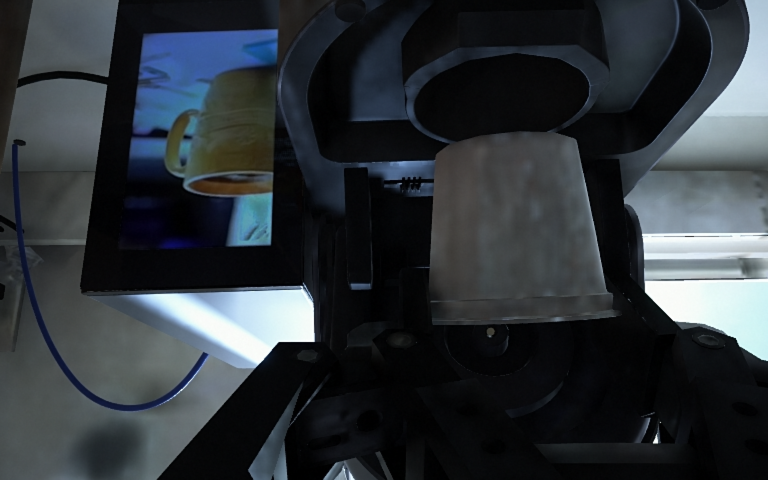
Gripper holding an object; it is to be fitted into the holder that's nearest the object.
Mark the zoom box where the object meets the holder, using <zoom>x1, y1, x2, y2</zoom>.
<zoom>290, 10, 730, 450</zoom>
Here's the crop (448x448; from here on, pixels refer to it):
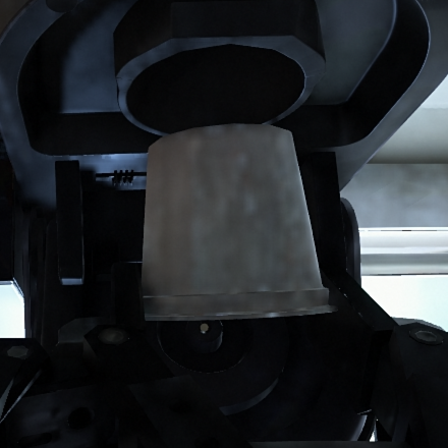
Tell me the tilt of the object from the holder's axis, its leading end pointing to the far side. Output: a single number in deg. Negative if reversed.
-13
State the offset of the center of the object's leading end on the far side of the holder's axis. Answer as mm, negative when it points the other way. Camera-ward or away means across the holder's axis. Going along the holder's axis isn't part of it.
0.9
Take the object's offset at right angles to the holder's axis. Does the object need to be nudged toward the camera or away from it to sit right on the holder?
Toward it
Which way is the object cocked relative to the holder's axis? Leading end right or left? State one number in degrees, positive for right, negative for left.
2
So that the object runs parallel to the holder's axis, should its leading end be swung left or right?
Left
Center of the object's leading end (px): (219, 141)
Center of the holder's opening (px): (213, 94)
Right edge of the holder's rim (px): (304, 81)
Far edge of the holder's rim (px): (217, 134)
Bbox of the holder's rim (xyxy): [127, 42, 303, 135]
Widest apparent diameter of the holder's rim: 178 px
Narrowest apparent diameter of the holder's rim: 89 px
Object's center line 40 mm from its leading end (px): (229, 296)
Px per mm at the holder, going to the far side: 1.9
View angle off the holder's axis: 60 degrees
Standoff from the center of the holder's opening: 13.3 mm
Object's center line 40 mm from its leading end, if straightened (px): (235, 292)
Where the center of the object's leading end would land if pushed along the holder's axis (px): (214, 96)
